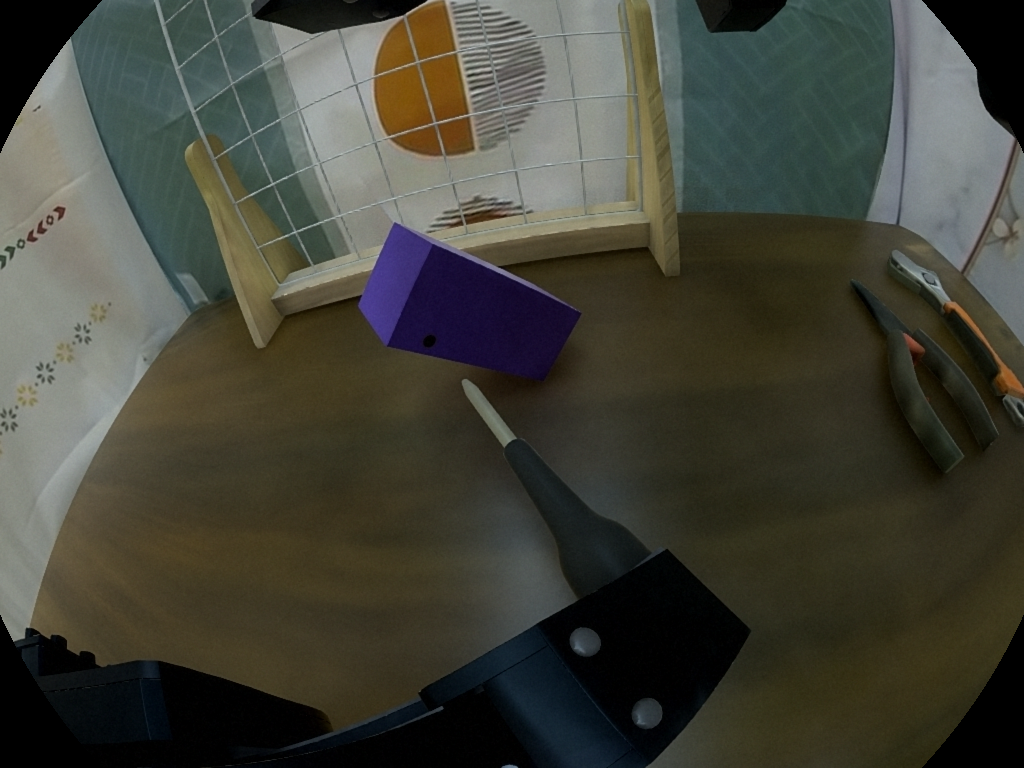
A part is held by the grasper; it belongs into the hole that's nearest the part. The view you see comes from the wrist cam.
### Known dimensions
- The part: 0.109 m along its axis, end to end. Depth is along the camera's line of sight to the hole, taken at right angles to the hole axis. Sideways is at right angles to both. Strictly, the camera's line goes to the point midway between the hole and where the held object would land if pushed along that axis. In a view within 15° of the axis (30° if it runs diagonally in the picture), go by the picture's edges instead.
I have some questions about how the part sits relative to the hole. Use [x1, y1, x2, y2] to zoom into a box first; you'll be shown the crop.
[400, 320, 550, 470]
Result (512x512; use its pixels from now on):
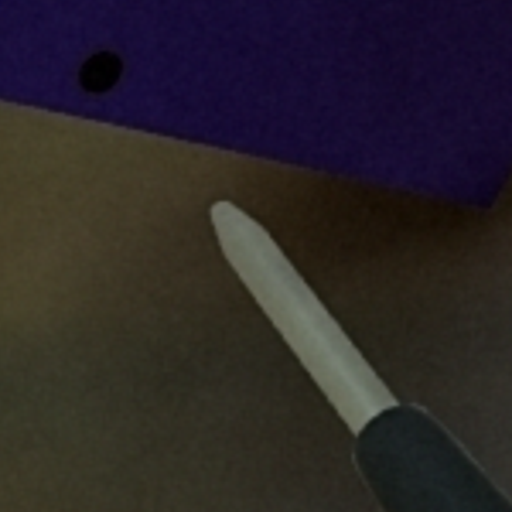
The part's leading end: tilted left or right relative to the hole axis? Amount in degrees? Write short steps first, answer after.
Leading end at [220, 210]
30 mm back along its center line: [362, 399]
If it were straight, that would be at [385, 385]
The difference has a component of 26.3 px left
At about 11.21 px/mm, that's 26.3 / 11.21 = 2.3 mm
Its back end leans asin(2.3 / 30) = 4° that way, so its leading end points right
Final answer: right, 4 deg
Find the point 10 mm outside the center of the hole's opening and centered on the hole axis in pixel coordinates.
[137, 112]
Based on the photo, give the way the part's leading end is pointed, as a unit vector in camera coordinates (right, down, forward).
[-0.50, -0.56, 0.66]
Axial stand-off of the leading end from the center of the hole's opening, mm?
28.4 mm
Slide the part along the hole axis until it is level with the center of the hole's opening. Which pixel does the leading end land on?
[106, 86]
